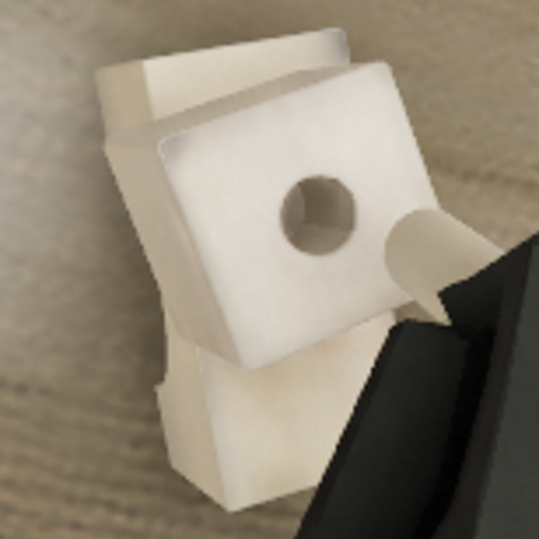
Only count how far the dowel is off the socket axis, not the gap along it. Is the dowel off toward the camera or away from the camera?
away from the camera
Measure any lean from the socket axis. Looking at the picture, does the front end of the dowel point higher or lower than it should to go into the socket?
higher
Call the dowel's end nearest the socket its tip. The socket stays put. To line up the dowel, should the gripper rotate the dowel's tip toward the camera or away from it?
Rotate the tip 4.4° toward the camera.
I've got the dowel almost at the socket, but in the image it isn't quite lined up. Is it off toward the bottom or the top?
bottom
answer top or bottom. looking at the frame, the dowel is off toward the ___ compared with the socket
bottom
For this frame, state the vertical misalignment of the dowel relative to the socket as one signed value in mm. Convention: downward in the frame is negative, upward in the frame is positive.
-1.8 mm
